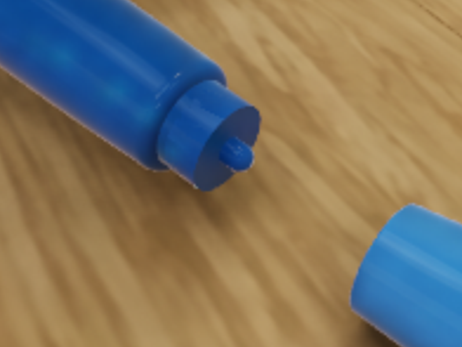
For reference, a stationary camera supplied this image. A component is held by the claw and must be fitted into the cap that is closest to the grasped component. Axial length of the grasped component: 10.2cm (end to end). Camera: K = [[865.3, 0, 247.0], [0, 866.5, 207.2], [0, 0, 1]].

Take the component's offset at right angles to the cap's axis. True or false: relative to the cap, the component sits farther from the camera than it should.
False
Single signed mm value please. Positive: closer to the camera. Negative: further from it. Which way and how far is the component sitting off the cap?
3
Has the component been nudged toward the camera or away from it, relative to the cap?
Toward it
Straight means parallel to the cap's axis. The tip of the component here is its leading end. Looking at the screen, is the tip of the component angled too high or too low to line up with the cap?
Too low
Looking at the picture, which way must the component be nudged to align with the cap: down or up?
Down
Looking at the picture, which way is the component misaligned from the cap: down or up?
Up
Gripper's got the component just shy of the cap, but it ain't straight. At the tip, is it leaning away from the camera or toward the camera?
Away
